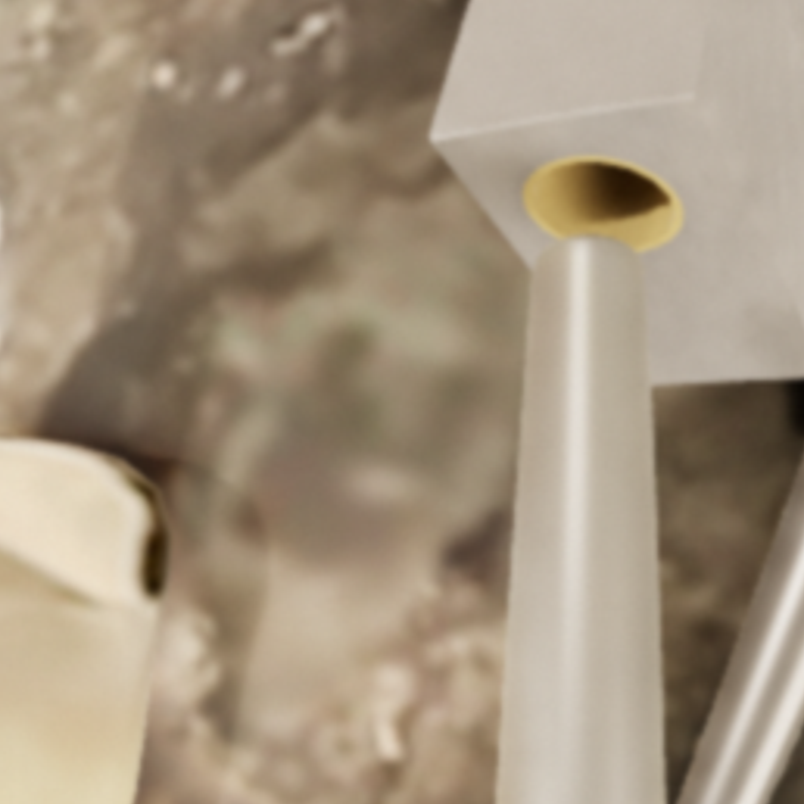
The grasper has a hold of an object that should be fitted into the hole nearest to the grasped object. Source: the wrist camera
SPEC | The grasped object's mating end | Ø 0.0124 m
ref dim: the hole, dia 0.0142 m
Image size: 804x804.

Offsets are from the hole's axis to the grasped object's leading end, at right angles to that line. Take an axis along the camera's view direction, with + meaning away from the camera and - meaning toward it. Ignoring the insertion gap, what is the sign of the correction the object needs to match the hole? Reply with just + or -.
+
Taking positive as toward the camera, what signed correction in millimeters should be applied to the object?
-4 mm
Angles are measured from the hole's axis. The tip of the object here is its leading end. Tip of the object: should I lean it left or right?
Right.
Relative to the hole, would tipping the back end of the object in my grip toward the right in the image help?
No
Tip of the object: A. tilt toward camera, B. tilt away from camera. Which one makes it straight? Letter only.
A
